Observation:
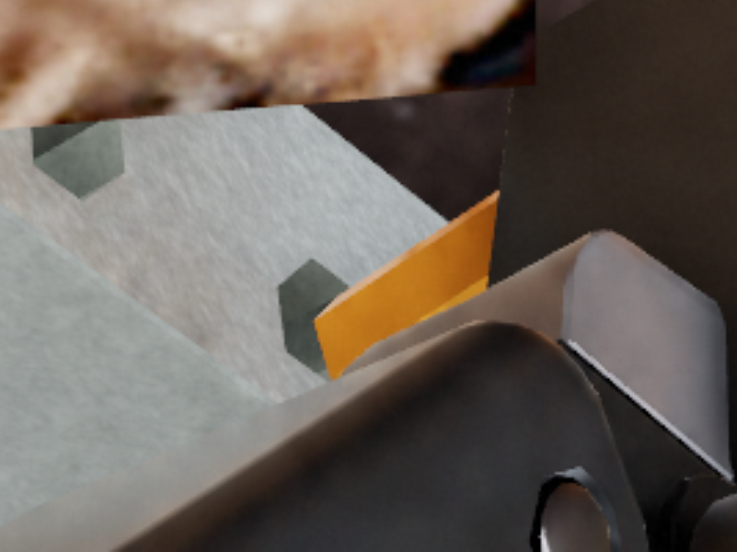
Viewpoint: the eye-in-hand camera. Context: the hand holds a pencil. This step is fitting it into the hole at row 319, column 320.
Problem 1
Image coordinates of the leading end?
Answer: (352, 352)

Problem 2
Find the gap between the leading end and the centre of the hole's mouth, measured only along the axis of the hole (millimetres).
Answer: 11.6 mm

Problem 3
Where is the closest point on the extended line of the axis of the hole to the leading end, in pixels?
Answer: (431, 266)

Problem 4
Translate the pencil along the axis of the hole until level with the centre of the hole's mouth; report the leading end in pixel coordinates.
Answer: (237, 406)

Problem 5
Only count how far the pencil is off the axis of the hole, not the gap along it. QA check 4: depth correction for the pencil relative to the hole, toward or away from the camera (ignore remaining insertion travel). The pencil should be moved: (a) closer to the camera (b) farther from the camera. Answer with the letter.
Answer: b

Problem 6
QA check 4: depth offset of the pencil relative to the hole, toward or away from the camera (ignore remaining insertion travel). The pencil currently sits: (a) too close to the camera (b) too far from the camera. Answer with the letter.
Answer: a

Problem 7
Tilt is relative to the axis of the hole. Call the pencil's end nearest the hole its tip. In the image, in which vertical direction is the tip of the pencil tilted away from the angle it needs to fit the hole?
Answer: Down

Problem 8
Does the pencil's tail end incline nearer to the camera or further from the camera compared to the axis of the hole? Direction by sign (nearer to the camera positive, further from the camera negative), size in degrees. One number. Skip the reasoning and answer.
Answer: -12

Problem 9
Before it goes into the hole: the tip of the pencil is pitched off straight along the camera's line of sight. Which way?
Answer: Toward the lens

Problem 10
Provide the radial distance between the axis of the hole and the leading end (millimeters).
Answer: 11.0 mm
